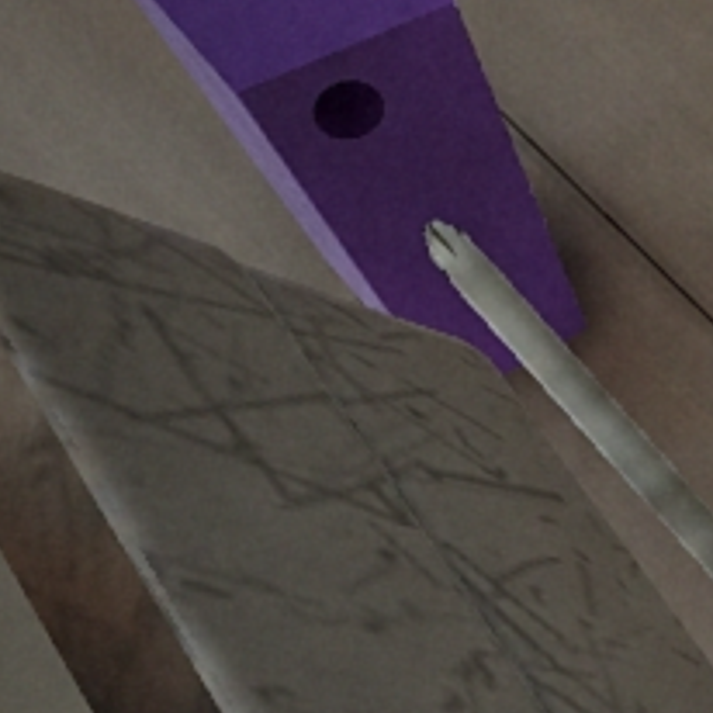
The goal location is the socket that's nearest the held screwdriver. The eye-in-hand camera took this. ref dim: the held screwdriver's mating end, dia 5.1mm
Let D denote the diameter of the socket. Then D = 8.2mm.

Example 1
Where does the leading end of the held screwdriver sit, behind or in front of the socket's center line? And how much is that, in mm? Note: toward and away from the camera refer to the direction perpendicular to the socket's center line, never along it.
2 mm behind
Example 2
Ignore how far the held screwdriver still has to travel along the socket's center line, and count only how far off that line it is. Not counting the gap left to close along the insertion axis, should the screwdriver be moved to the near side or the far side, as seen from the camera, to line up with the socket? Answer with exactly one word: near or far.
near
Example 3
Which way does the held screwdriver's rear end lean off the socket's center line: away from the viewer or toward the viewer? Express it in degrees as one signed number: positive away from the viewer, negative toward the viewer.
+1
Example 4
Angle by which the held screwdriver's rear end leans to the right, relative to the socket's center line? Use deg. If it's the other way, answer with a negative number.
0
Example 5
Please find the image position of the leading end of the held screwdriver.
(430, 225)
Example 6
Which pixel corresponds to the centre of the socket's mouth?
(349, 110)
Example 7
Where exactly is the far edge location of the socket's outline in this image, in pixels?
(369, 133)
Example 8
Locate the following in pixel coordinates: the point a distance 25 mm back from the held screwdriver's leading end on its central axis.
(562, 375)
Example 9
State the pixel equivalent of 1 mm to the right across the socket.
8.5
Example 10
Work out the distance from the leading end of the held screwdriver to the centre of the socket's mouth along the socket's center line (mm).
16
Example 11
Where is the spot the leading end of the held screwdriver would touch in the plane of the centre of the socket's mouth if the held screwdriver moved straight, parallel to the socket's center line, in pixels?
(345, 129)
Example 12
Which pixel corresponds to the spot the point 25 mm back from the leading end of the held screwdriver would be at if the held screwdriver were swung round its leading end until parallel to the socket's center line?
(560, 375)
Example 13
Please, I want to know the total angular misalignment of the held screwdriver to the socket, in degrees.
1
